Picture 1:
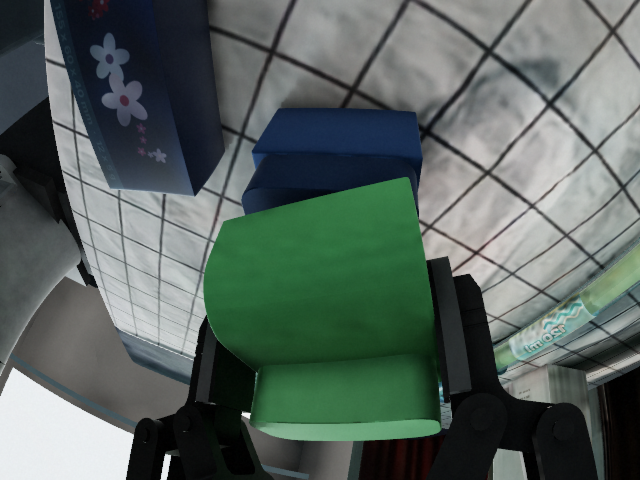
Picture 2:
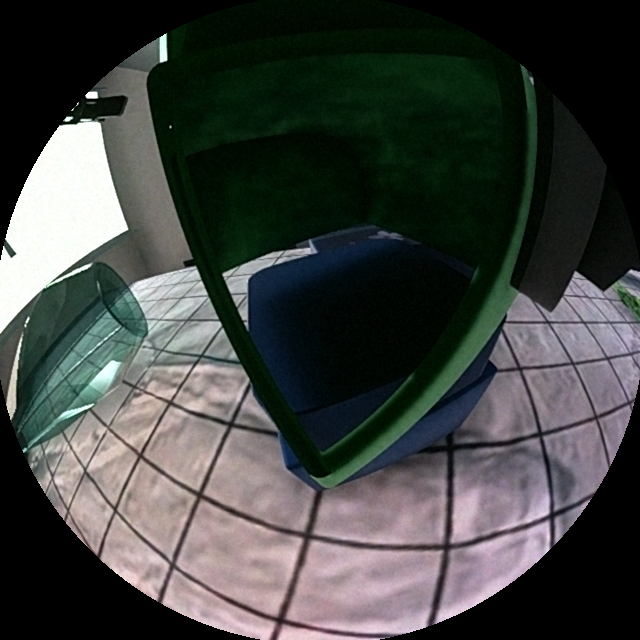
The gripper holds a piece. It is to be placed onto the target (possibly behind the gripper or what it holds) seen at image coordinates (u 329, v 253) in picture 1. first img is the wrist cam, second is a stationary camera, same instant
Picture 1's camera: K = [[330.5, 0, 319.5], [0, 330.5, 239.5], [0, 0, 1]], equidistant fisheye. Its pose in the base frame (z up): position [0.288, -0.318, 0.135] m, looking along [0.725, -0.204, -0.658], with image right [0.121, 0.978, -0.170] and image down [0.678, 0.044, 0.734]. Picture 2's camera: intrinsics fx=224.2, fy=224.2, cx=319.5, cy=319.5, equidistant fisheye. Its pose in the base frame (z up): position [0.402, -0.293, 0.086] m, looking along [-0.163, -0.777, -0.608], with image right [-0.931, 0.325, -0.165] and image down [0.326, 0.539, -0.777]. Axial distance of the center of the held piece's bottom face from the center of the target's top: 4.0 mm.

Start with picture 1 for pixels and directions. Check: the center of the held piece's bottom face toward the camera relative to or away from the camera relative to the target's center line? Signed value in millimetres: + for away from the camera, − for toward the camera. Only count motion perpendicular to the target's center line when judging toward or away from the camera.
+0.3
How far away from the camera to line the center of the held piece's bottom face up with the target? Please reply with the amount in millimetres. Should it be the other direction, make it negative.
-0.3
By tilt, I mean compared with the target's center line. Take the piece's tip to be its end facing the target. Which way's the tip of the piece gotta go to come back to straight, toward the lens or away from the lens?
Toward
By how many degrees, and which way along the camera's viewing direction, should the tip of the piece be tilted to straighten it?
3° toward the camera
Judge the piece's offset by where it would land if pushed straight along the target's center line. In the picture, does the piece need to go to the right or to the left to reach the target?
It needs to go to the left.
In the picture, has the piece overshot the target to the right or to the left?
It has overshot to the right.
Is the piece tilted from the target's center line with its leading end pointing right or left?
Left
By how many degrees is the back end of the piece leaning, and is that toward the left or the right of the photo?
5°, toward the right.
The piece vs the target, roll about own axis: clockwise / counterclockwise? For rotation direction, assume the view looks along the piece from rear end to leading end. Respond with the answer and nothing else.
Counterclockwise
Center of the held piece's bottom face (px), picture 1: (338, 263)
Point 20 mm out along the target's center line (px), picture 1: (320, 298)
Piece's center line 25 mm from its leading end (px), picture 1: (334, 323)
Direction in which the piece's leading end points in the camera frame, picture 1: [0.08, -0.71, 0.70]
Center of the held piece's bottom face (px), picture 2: (360, 277)
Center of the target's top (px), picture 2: (358, 284)
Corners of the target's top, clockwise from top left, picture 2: (246, 272), (393, 235), (521, 313), (252, 429)
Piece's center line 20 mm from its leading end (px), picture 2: (358, 192)
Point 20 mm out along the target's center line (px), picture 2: (350, 207)
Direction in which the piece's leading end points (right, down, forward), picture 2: [0.10, 0.73, 0.67]
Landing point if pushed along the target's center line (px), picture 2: (361, 291)
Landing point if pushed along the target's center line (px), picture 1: (339, 255)
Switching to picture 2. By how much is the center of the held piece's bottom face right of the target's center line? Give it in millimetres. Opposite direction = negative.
+0.6
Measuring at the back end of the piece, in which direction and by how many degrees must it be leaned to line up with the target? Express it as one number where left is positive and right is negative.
+4°
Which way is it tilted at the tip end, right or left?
left
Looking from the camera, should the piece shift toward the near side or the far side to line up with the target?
Far side
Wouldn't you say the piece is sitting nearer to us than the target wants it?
Yes
